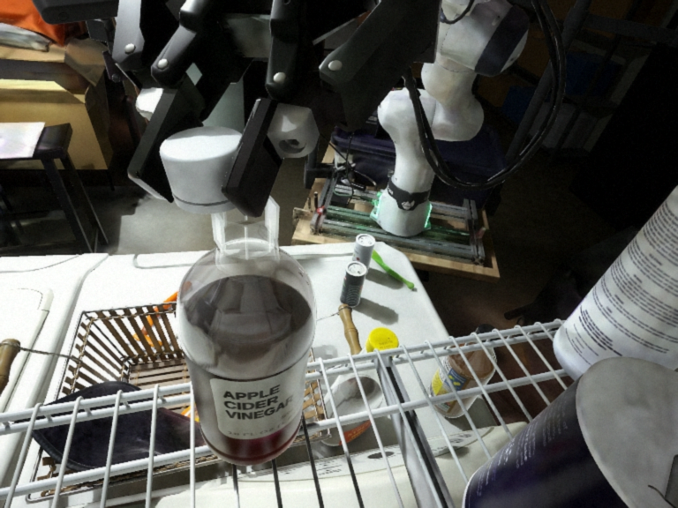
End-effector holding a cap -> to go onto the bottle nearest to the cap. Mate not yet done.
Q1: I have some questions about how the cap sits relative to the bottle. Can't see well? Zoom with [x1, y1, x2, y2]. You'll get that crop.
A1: [50, 70, 290, 310]
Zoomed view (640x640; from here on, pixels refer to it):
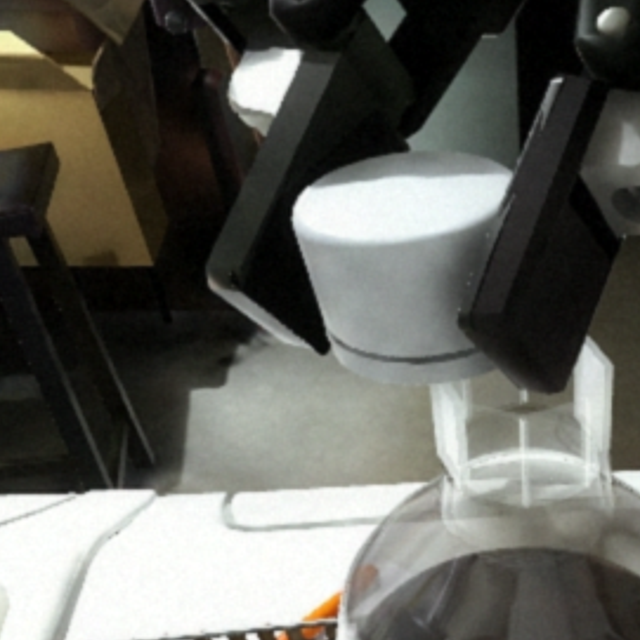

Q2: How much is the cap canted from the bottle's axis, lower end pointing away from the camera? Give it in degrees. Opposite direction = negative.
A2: -3

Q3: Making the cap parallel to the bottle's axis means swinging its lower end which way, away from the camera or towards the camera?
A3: away

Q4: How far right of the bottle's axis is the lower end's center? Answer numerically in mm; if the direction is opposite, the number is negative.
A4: -10.8

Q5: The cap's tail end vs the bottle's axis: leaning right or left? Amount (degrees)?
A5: left, 6°

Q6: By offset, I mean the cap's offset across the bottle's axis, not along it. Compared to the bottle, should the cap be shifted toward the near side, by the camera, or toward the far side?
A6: Toward the near side, 4.6 mm.

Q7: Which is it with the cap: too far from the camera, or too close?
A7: Too far from the camera, 4.6 mm.

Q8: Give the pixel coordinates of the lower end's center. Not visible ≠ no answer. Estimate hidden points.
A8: [443, 325]

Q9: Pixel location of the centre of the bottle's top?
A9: [522, 364]

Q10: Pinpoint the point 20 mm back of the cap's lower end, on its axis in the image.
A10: [414, 195]

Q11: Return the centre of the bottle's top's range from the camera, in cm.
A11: 15.9 cm

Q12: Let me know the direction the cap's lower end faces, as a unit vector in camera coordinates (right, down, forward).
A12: [-0.01, 0.76, 0.65]

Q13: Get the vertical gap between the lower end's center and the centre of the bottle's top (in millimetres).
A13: 4.1 mm

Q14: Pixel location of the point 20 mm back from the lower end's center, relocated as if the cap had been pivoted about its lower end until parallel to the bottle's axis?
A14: [430, 198]

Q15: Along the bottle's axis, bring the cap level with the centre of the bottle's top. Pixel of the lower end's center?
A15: [445, 348]
